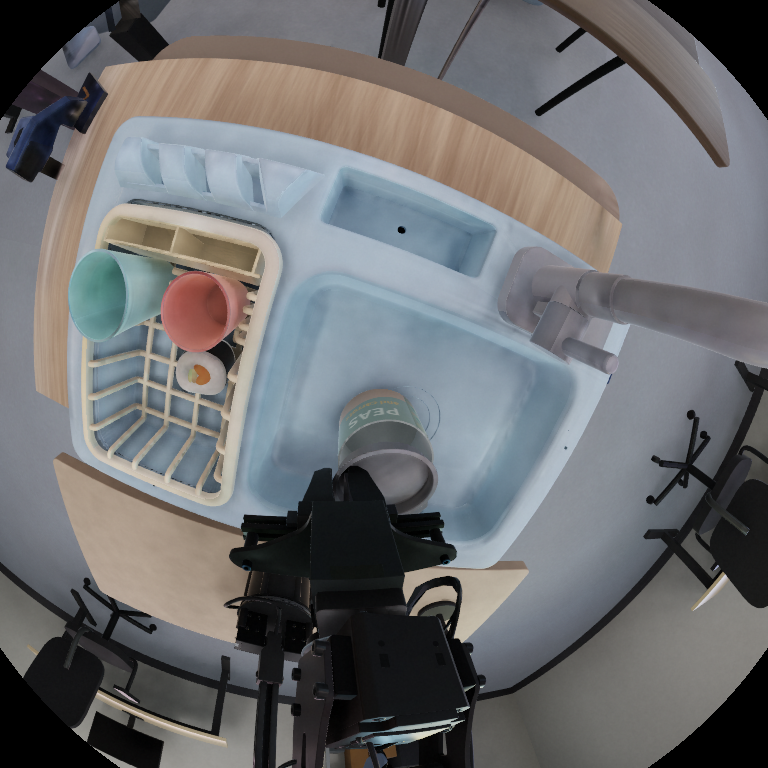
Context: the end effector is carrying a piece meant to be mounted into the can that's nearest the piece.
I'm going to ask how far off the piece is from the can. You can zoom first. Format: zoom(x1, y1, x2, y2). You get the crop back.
zoom(290, 370, 480, 560)
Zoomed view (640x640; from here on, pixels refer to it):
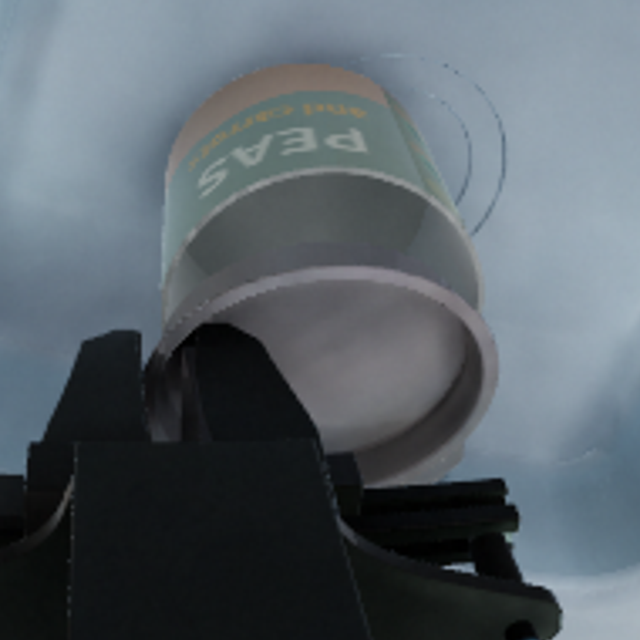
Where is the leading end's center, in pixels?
[314, 358]
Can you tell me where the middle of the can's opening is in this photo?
[324, 313]
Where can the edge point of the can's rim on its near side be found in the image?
[298, 174]
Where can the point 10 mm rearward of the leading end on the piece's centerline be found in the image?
[321, 398]
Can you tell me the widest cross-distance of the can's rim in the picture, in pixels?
314
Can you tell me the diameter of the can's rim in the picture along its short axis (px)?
257
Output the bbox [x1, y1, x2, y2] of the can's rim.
[166, 173, 477, 433]
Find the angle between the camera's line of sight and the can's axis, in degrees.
34
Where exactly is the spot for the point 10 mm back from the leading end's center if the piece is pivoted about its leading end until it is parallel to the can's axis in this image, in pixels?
[320, 390]
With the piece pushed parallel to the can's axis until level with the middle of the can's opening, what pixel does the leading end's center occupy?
[311, 338]
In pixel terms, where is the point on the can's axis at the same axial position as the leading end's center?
[328, 333]
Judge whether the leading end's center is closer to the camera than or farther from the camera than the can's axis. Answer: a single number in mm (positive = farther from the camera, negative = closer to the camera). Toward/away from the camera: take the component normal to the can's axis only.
5.3
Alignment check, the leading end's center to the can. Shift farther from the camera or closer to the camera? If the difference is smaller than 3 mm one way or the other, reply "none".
closer
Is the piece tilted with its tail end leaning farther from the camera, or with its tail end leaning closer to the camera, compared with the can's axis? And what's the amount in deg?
11 degrees farther
